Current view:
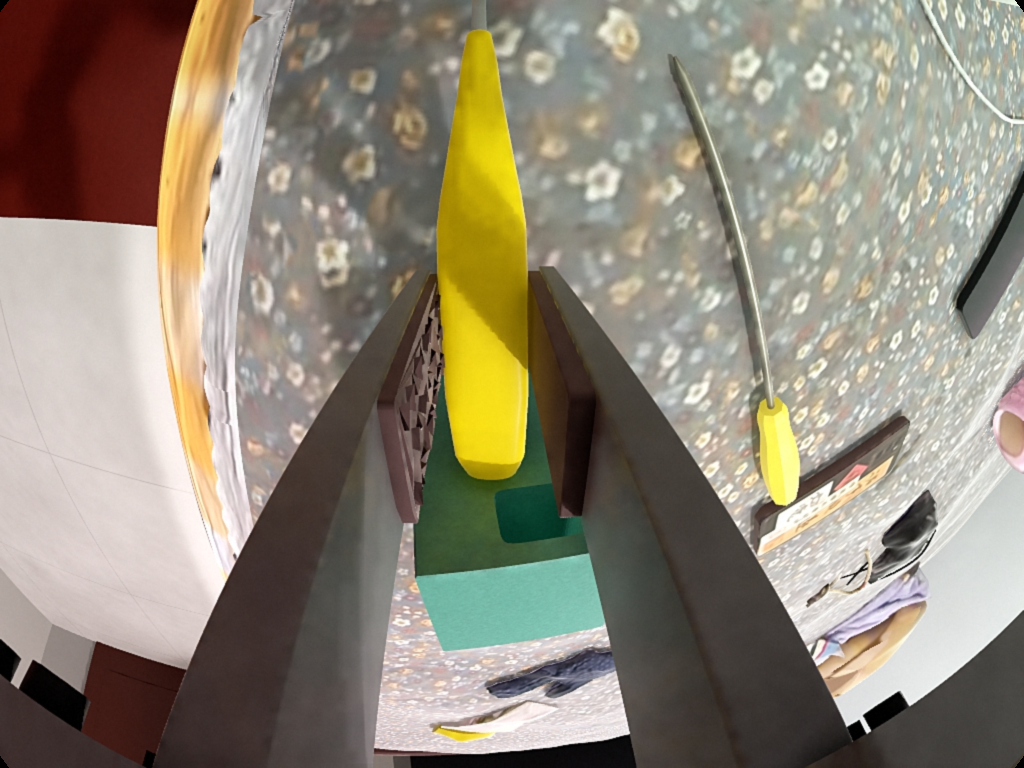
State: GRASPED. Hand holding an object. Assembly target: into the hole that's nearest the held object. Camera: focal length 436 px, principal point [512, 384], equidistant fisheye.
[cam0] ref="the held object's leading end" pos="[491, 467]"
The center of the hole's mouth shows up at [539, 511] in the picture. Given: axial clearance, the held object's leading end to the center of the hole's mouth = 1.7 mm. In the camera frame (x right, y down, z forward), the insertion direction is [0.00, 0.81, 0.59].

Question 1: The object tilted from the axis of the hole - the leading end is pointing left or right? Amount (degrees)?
right, 1 degree
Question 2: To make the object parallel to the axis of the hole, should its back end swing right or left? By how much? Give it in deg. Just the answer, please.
right, 1 degree
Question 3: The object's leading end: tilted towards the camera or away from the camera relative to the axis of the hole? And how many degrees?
towards, 10 degrees
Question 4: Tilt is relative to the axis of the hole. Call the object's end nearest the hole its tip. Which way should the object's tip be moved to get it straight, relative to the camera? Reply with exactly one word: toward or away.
away
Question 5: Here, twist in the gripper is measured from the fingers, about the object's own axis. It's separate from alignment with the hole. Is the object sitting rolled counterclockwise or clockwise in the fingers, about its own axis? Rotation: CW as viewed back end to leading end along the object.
clockwise
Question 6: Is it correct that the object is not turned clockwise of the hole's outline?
No
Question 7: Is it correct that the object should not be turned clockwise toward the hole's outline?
Yes
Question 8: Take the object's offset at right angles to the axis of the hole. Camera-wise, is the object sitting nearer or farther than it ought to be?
farther
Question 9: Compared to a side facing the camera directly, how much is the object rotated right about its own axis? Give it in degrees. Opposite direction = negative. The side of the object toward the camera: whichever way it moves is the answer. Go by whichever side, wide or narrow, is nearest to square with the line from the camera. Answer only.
-5
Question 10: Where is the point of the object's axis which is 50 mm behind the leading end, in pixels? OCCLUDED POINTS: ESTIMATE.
[484, 272]
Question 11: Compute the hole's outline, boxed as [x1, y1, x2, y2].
[492, 480, 589, 545]
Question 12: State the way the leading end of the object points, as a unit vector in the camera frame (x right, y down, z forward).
[0.01, 0.89, 0.45]
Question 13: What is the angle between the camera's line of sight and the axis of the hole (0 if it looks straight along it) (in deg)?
37 degrees
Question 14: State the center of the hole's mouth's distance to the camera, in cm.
10.6 cm
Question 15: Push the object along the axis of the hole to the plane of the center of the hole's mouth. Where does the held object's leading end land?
[491, 472]
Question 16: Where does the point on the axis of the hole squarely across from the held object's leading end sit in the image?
[539, 507]
